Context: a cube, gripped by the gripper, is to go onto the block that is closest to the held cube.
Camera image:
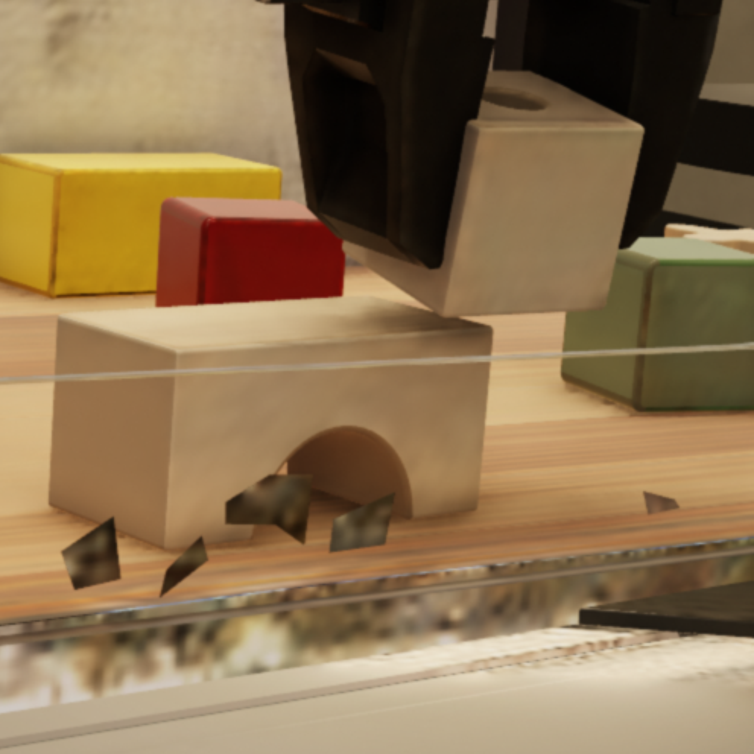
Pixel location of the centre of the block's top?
[280, 319]
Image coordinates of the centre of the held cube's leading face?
[472, 281]
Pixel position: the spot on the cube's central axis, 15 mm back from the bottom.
[490, 187]
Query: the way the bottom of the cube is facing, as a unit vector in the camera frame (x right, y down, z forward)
[-0.15, 0.92, 0.35]
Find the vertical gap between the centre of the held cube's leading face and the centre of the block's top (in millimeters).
6
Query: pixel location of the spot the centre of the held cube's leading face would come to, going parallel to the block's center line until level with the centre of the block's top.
[468, 320]
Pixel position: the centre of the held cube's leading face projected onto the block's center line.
[283, 279]
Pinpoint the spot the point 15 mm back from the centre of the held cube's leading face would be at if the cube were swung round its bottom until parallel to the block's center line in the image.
[480, 182]
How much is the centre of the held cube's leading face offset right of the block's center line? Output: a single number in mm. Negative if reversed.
28
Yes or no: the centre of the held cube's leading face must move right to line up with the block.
no
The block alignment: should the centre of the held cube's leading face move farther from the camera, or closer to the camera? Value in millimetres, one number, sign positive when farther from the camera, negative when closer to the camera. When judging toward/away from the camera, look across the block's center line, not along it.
-13
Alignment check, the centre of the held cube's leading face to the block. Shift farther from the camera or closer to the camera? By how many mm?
13 mm closer
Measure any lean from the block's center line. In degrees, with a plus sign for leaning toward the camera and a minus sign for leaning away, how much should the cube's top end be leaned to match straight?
-10°
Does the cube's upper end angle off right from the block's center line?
yes
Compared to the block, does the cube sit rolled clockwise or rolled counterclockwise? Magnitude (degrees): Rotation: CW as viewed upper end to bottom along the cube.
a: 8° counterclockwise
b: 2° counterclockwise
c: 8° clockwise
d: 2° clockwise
c
